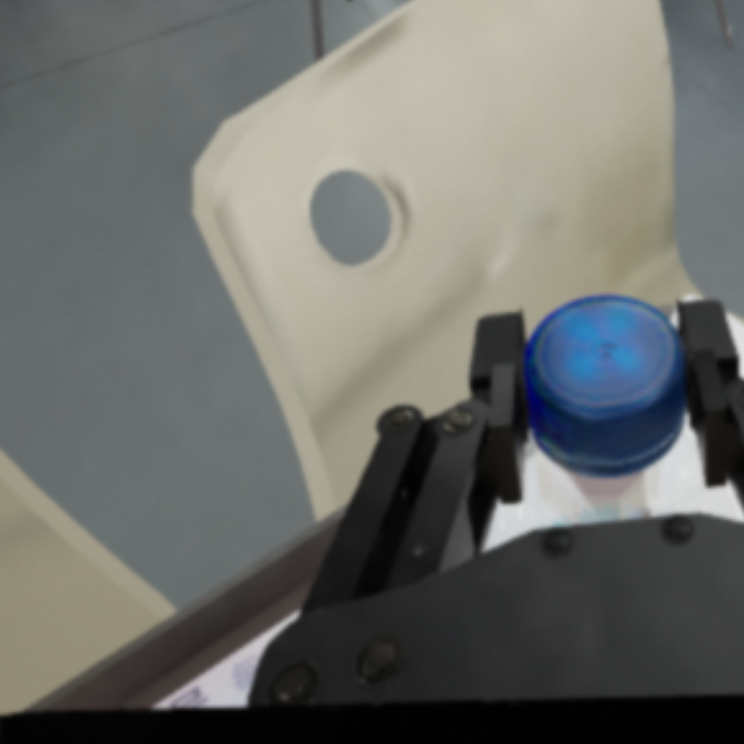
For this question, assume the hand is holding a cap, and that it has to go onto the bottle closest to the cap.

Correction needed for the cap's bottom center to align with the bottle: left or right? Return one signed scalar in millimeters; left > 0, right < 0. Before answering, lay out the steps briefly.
Bottom at [607, 409], bottle at [598, 443]
Gap along the axis ≈ 9.3 mm
Pushed straight on, it lands at [608, 434]
Its miss has a component of 9.9 px right
Scale that way ≈ 4.89 px/mm
Offset = 9.9 / 4.89 = 2.0 mm
Final answer: 2.0
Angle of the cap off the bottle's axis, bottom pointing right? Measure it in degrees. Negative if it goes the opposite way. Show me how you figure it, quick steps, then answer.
Bottom at [607, 409]
10 mm back along its center line: [605, 375]
If it were straight, that would be at [606, 380]
The difference has a component of 0.3 px left
At about 5.19 px/mm, that's 0.3 / 5.19 = 0.1 mm
Its back end leans asin(0.1 / 10) = 1° that way, so its bottom points right
Final answer: 1
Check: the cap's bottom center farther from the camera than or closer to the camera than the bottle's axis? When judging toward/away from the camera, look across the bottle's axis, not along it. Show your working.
Bottom at [607, 409], bottle at [598, 443]
Gap along the axis ≈ 9.3 mm
Pushed straight on, it lands at [608, 434]
Its miss has a component of 8.0 px farther from the camera
Scale that way ≈ 4.55 px/mm
Offset = 8.0 / 4.55 = 1.8 mm
Final answer: farther
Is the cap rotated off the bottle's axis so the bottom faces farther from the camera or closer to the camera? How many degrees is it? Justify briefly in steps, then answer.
If it were straight, the cap would be seen about 32° from end-on
It's seen about 39° from end-on
Its back end leans 39 - 32 = 7° farther from the camera, so its bottom points closer to the camera
Final answer: 7° closer
